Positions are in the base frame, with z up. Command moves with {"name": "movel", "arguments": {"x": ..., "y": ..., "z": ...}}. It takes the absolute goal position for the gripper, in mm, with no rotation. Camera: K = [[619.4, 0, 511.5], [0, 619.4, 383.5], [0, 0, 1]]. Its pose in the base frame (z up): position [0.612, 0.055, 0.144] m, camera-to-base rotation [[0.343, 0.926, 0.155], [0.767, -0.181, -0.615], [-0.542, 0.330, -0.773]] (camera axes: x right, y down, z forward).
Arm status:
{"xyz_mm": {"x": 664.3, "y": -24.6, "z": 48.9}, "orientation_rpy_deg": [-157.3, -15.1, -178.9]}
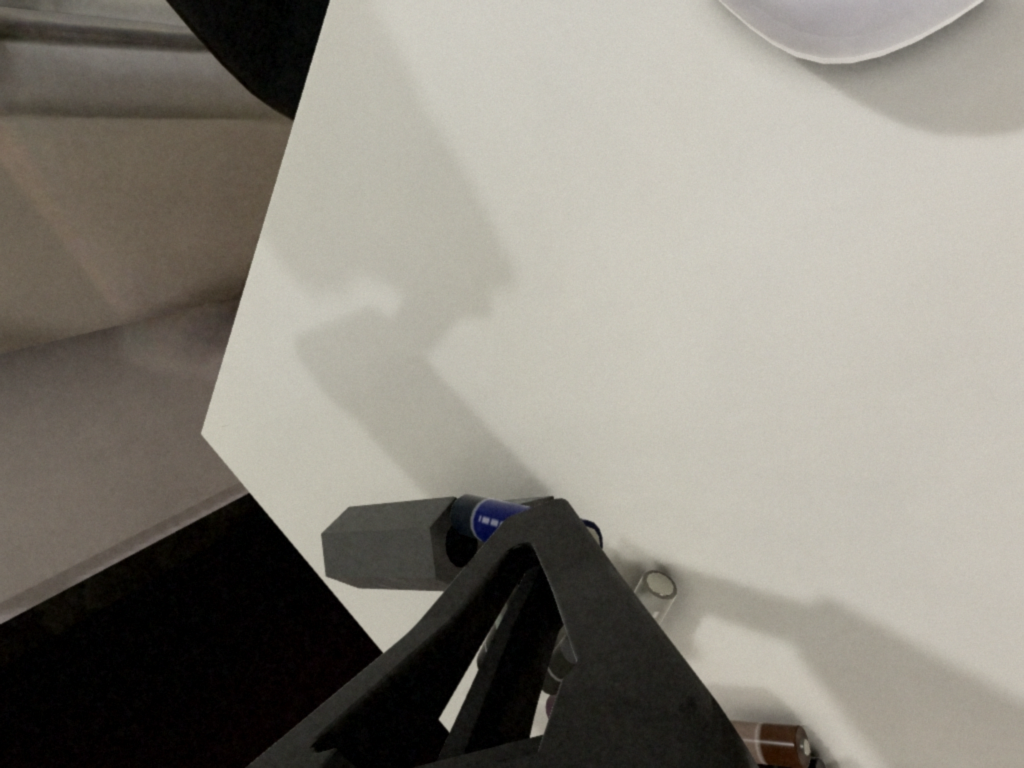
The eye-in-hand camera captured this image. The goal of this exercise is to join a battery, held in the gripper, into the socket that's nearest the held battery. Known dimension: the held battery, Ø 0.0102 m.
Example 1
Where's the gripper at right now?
{"x": 664.3, "y": -24.6, "z": 48.9}
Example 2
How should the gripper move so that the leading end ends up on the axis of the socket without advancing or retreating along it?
{"name": "movel", "arguments": {"x": 671.7, "y": -24.6, "z": 50.9}}
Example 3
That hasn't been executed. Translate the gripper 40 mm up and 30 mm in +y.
{"name": "movel", "arguments": {"x": 664.3, "y": 5.4, "z": 88.9}}
